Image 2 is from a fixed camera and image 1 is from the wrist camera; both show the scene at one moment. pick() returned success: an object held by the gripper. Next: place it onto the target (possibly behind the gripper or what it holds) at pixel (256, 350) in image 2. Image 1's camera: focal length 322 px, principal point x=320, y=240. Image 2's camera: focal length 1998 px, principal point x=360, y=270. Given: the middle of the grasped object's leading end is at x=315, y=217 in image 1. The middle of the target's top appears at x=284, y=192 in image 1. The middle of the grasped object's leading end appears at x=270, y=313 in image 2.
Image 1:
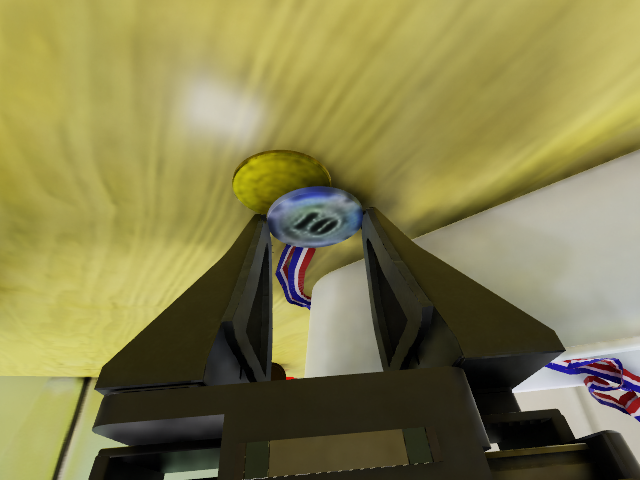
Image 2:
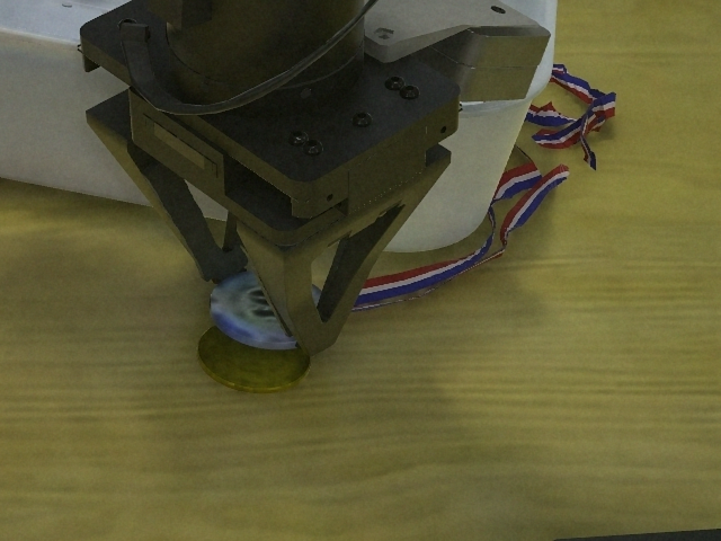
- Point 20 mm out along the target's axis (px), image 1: x=285, y=237
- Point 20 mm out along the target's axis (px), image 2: x=264, y=299
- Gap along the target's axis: 1.4 mm
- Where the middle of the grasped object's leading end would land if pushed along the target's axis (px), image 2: x=269, y=316
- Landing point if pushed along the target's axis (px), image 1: x=315, y=214
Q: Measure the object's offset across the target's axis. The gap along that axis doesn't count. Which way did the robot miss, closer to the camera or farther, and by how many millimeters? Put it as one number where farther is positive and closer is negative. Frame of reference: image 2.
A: +19.2 mm
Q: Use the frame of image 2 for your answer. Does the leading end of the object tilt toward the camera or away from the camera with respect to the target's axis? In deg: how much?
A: Away, 0.2 deg
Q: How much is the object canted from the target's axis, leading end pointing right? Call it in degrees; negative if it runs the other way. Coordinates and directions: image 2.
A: 1.3
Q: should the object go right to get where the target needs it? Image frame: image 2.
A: no
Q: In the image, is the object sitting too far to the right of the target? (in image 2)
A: Yes
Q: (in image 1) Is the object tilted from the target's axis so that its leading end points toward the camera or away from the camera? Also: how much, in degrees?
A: Away, 1.1 deg
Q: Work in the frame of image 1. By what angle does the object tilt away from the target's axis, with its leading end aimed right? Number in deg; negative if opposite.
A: -0.8
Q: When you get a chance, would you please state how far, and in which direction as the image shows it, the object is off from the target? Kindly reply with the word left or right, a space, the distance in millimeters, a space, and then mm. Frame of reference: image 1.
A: right 11.6 mm
